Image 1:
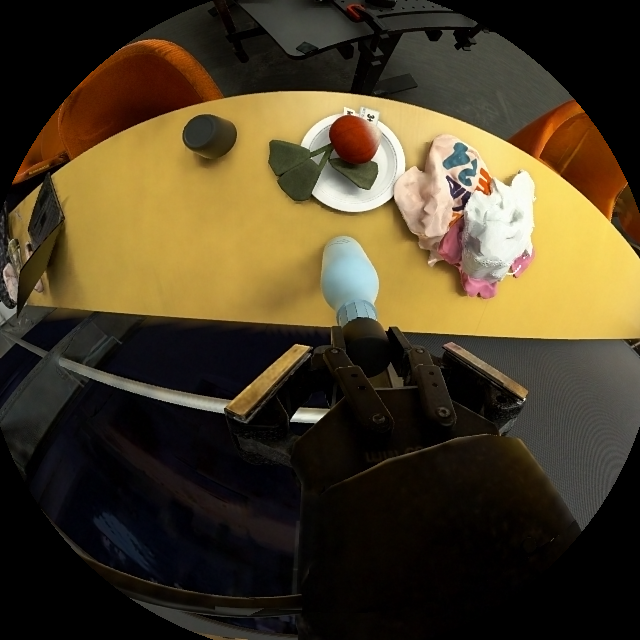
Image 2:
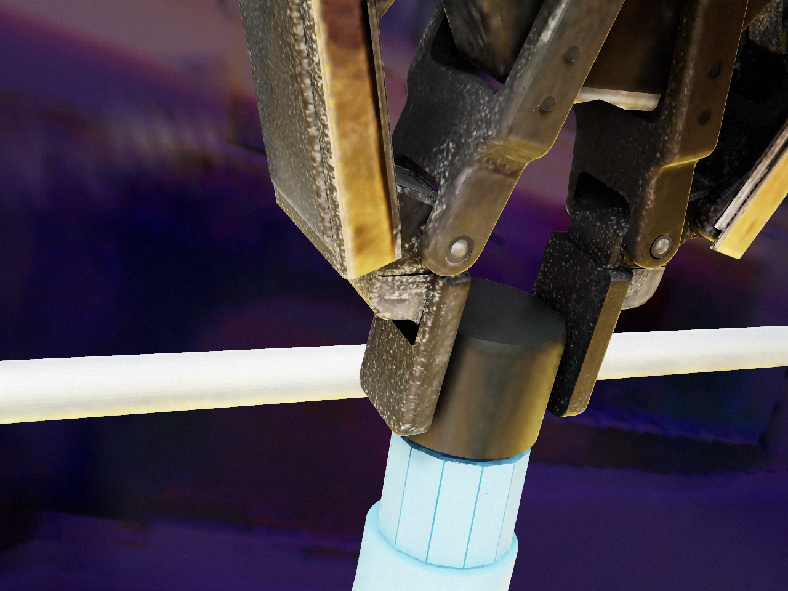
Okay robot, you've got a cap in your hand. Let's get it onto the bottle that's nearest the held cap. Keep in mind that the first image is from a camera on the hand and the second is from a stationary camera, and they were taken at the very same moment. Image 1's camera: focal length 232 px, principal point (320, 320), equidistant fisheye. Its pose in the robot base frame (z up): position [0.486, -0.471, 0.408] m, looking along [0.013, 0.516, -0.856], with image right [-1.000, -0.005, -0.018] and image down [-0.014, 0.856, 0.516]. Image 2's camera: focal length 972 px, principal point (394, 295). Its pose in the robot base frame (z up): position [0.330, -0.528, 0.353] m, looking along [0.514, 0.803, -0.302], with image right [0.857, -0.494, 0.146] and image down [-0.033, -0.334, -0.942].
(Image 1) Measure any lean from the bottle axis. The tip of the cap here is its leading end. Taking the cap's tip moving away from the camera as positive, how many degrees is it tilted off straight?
4.3°

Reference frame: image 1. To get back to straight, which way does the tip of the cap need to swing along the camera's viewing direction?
Toward the camera

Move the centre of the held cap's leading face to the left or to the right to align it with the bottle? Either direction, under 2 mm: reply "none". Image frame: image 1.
none

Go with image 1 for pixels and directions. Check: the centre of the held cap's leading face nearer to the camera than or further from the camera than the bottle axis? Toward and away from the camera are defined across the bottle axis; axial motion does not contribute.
Further

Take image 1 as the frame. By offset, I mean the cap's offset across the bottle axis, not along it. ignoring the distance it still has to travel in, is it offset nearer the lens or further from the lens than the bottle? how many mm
further from the lens, 1.8 mm
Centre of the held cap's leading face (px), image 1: (361, 338)
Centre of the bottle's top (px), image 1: (360, 334)
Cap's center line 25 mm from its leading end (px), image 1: (367, 357)
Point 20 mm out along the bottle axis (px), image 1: (364, 350)
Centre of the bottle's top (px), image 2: (461, 431)
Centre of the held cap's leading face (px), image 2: (457, 414)
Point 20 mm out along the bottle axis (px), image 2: (476, 350)
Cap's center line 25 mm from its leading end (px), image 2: (480, 314)
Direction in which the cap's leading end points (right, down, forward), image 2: [-0.18, 0.91, 0.37]
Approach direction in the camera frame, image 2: [-0.15, 0.94, 0.30]
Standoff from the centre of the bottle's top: 3.7 mm
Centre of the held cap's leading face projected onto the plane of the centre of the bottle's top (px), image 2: (455, 429)
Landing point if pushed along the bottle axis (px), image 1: (361, 336)
